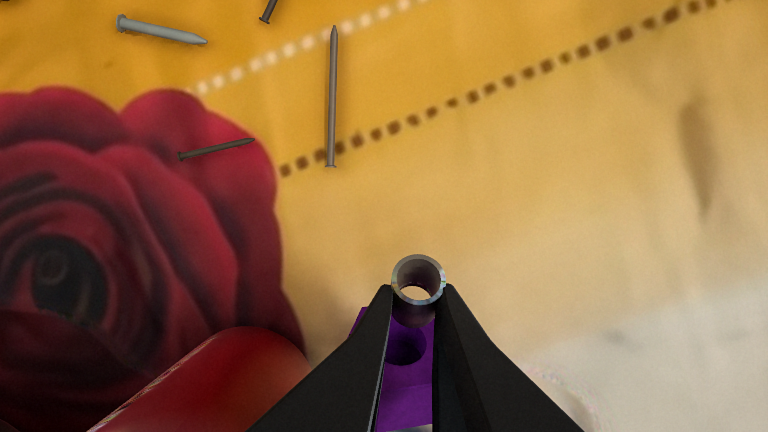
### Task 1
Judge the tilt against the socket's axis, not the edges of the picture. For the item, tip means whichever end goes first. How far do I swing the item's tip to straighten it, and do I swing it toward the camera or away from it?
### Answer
21°, toward the camera

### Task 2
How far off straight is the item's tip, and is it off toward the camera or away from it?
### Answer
21°, away from the camera

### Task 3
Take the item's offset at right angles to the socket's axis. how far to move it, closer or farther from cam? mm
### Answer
closer, 2.4 mm

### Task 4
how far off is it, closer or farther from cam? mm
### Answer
farther, 2.4 mm

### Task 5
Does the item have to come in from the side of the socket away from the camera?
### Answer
Yes

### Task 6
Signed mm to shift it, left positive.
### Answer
2.7 mm

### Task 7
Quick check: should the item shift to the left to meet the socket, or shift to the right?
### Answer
It should shift to the left.
